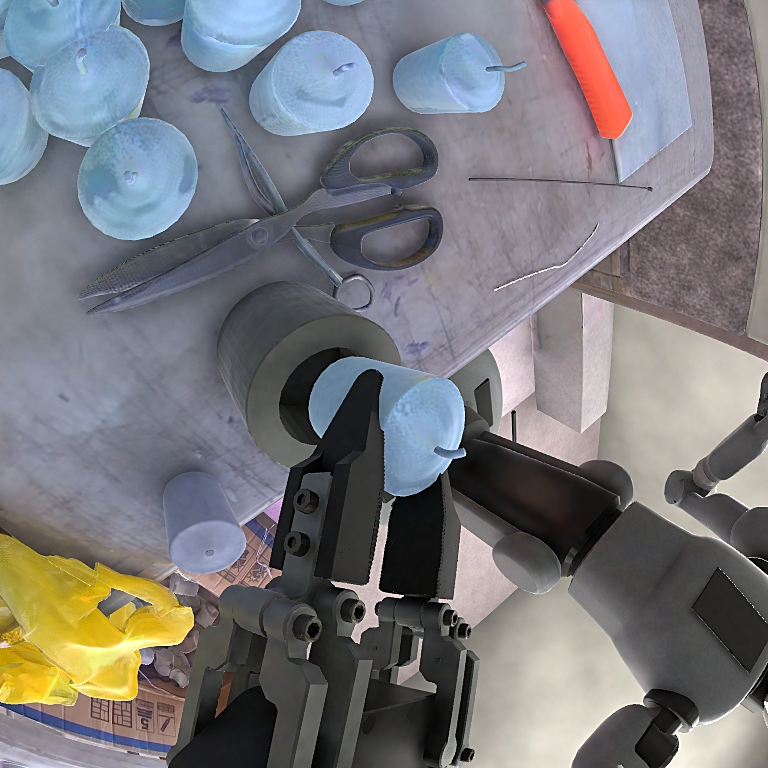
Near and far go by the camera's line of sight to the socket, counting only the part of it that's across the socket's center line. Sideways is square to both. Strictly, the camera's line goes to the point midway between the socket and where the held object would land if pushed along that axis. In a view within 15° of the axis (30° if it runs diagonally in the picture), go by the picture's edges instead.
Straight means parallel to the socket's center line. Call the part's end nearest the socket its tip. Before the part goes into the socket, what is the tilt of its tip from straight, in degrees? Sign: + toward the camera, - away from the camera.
-2°

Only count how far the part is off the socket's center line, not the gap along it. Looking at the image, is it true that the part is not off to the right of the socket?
No

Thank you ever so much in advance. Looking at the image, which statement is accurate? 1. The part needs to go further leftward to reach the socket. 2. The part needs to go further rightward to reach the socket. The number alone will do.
1

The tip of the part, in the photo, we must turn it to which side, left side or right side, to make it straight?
right

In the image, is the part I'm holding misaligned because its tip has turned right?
No
